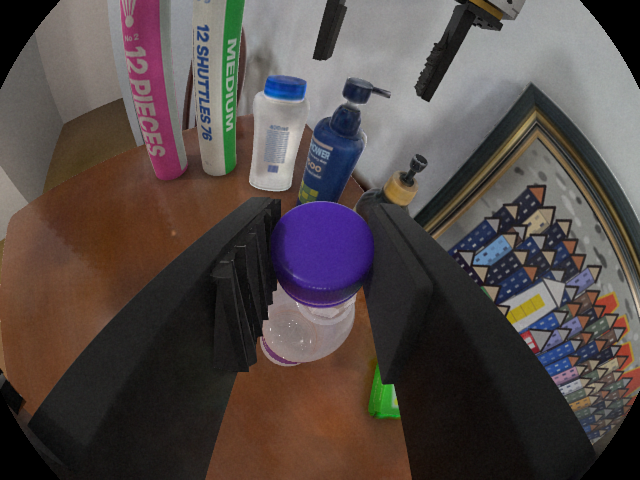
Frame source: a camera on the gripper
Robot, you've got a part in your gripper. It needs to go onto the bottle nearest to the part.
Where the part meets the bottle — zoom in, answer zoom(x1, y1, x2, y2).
zoom(190, 140, 380, 330)
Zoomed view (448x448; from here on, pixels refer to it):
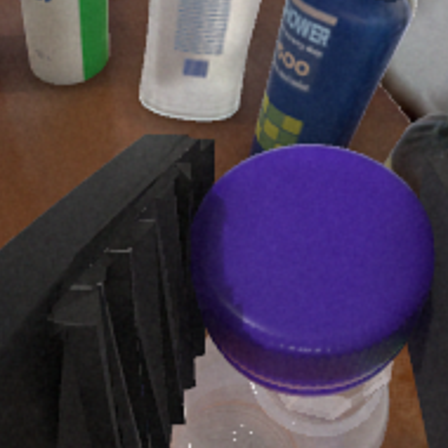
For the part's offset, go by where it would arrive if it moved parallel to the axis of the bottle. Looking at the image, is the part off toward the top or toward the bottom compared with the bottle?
It's off toward the bottom of the image.
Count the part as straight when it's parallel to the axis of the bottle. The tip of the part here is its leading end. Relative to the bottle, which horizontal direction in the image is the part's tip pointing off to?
Right
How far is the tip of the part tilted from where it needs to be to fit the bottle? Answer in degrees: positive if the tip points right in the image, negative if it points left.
+11°
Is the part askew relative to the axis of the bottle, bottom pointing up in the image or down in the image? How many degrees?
down, 2 degrees
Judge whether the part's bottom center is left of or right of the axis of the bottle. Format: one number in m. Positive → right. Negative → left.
-0.0120
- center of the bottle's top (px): (336, 343)
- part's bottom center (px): (308, 297)
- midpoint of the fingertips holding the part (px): (311, 239)
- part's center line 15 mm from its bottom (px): (313, 239)
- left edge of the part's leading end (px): (203, 295)
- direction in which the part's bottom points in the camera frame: [-0.03, 0.54, 0.84]
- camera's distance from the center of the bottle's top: 11.0 cm
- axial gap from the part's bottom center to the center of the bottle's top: 0.0274 m
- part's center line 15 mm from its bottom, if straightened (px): (338, 245)
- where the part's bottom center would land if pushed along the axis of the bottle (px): (274, 357)
